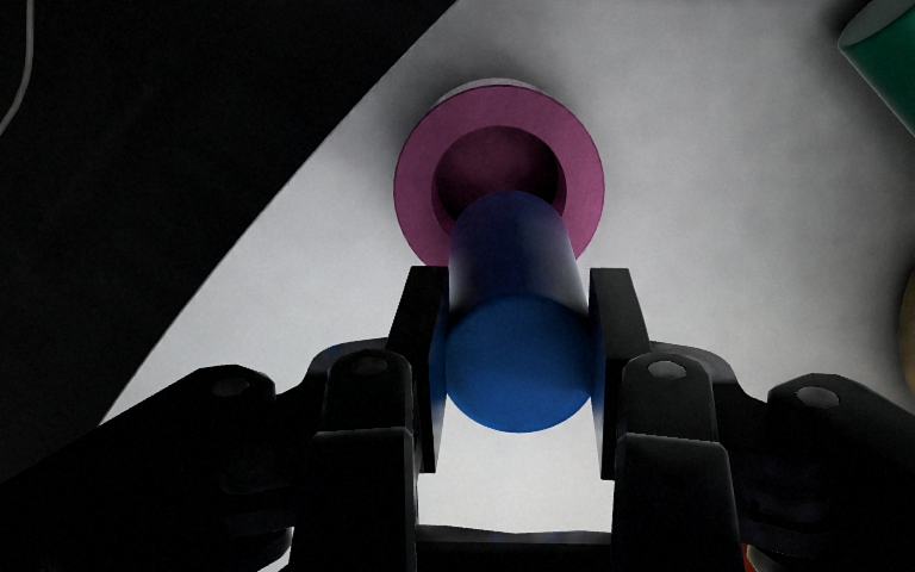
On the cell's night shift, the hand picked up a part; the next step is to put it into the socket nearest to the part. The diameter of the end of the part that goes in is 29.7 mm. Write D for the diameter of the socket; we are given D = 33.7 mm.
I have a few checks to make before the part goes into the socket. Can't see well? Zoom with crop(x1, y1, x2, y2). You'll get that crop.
crop(300, 10, 740, 450)
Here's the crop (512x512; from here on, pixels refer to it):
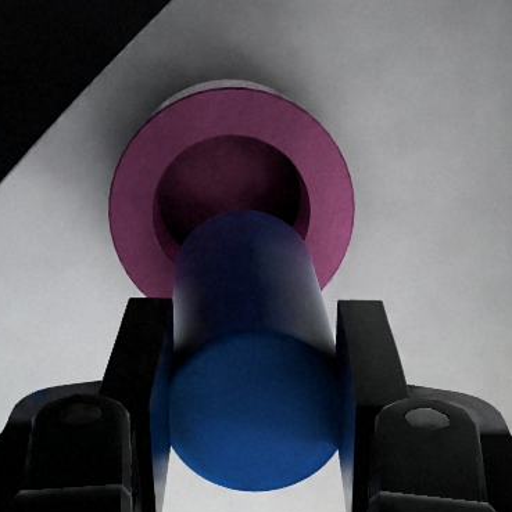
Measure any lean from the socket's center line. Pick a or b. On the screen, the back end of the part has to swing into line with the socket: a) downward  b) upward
b
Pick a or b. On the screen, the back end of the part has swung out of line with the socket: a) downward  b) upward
a
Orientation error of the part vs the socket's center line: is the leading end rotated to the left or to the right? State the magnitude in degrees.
0°
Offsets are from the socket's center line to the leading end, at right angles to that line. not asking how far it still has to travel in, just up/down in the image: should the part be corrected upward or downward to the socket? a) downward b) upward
b
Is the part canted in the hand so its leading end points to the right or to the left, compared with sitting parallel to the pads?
left
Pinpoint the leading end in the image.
(243,273)
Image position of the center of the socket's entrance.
(231,213)
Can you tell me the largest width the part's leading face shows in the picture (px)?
138 px
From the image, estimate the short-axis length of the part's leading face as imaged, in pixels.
126 px
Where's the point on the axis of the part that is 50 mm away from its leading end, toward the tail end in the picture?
(250,383)
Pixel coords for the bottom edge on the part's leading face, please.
(242,335)
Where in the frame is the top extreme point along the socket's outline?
(232,133)
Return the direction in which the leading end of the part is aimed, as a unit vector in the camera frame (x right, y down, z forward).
[0.03, -0.41, 0.91]
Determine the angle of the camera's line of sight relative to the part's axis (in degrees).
21°
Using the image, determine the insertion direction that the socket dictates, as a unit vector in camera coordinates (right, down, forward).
[0.03, -0.28, 0.96]
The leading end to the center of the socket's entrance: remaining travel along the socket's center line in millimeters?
Can't tell exactly from nearly end-on: roughly 0 to 20 mm. A look from the side would settle it.
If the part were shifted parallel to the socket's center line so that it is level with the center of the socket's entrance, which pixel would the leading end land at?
(242,270)
